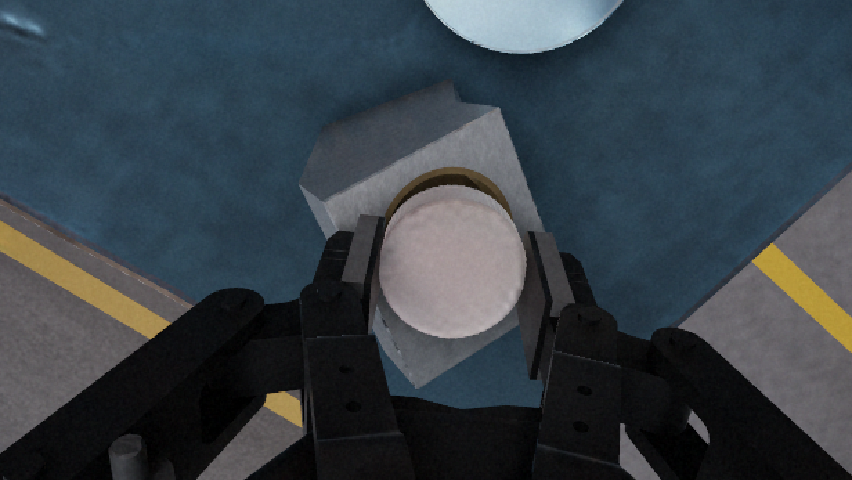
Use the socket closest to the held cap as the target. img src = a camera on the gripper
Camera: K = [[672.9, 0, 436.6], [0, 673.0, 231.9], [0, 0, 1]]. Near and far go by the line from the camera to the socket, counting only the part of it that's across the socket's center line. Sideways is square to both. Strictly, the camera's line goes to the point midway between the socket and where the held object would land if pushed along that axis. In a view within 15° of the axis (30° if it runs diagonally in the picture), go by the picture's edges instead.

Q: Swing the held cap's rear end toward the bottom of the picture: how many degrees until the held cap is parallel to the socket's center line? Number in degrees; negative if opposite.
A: -14

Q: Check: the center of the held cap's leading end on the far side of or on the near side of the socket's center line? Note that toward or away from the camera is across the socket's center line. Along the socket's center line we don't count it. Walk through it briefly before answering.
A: Leading end at (450, 251), socket at (448, 240)
Gap along the axis ≈ 9.2 mm
Pushed straight in, it lands at (438, 243)
Its miss has a component of 7.7 px to the near side
Scale that way ≈ 2.99 px/mm
Offset = 7.7 / 2.99 = 2.6 mm
Answer: Near side

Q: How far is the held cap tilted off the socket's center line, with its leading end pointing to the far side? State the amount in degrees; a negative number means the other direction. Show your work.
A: Leading end at (450, 251)
10 mm back along its center line: (451, 262)
If it were straight, that would be at (466, 260)
The difference has a component of 9.8 px to the near side
At about 3.23 px/mm, that's 9.8 / 3.23 = 3.0 mm
Its rear end leans asin(3.0 / 10) = 17° that way, so its leading end points to the far side
Answer: 17

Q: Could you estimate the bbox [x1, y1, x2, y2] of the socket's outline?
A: [384, 173, 507, 304]

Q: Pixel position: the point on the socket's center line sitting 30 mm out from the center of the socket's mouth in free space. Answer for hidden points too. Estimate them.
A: (496, 267)

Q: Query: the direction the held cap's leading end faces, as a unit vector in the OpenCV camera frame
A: [-0.01, -0.27, 0.96]
